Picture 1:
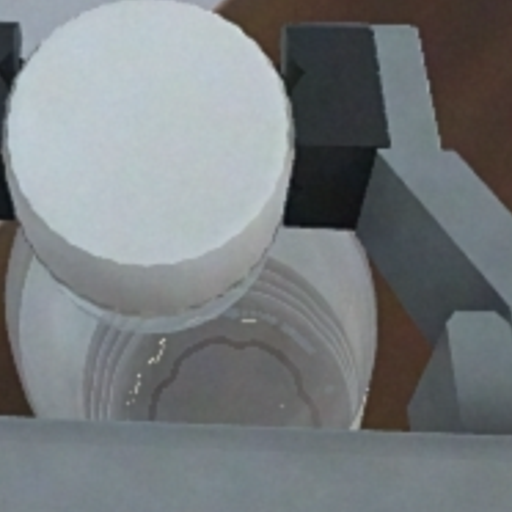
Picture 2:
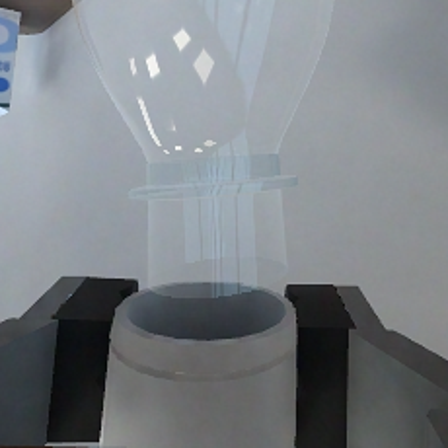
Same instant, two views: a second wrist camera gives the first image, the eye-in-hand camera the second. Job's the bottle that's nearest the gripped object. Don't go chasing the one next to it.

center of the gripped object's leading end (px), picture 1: (149, 181)
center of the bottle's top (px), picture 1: (151, 198)
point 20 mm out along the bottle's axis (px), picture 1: (131, 142)
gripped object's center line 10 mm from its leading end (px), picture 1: (147, 150)
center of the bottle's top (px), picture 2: (215, 192)
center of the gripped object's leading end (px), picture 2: (207, 305)
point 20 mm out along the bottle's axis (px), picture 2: (220, 307)
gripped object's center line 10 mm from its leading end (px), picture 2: (203, 374)
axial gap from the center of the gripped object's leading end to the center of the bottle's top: 18.3 mm
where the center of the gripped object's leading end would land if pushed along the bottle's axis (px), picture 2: (204, 195)
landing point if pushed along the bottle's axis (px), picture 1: (166, 228)

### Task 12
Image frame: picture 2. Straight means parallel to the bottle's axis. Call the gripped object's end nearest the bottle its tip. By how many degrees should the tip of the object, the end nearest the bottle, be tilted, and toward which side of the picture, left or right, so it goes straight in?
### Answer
6° to the left

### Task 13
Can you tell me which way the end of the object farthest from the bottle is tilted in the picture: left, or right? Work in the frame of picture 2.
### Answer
Left

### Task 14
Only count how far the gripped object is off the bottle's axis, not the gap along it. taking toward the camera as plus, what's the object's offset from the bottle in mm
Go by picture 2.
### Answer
+3.9 mm

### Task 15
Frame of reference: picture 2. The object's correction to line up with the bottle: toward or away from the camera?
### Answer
Away

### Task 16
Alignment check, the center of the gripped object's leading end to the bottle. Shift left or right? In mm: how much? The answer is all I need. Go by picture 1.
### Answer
0.4 mm left
